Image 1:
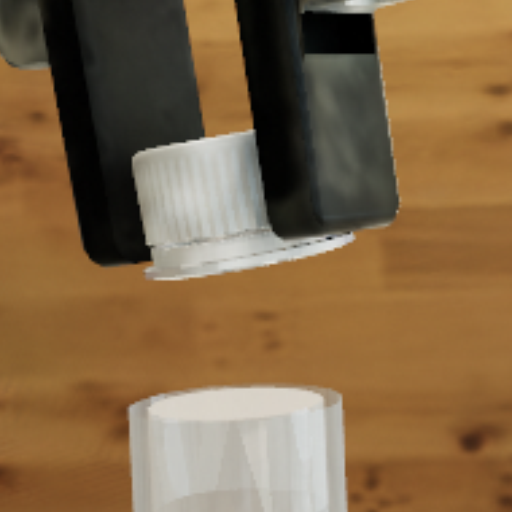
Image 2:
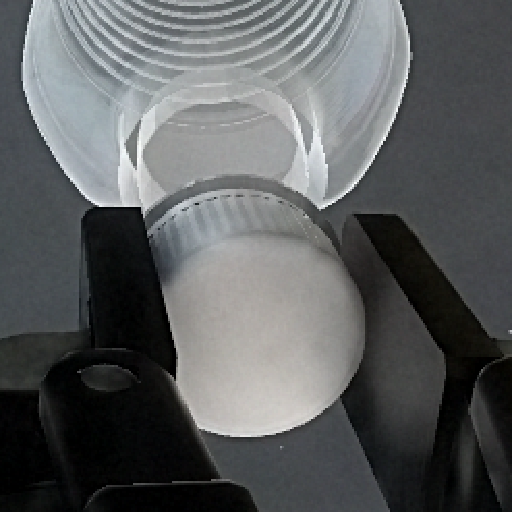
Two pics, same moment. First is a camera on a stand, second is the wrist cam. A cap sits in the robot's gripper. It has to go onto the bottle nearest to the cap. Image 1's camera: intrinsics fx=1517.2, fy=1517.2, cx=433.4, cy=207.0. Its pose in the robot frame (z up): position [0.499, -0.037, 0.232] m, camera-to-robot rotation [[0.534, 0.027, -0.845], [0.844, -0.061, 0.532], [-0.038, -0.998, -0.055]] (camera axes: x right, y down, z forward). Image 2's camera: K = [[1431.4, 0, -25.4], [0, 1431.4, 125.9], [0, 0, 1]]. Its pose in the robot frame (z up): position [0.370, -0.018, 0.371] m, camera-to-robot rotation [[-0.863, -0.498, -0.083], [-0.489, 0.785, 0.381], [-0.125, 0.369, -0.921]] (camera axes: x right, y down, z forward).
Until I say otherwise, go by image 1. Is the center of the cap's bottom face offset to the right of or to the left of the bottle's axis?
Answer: right
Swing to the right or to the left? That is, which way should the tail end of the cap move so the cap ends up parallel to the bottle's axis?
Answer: right
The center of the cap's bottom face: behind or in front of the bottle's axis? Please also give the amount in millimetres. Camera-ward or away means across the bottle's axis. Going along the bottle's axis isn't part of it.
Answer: behind, 5 mm
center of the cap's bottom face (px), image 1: [251, 261]
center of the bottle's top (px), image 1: [236, 402]
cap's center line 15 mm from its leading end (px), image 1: [230, 147]
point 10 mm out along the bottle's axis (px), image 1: [232, 324]
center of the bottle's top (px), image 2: [222, 178]
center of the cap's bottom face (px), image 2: [228, 278]
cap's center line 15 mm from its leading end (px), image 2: [251, 334]
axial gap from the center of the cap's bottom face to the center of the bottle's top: 17 mm
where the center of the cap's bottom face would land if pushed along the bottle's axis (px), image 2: [223, 216]
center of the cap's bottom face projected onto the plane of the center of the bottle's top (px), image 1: [257, 394]
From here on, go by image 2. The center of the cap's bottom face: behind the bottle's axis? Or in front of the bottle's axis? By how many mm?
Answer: behind, 5 mm
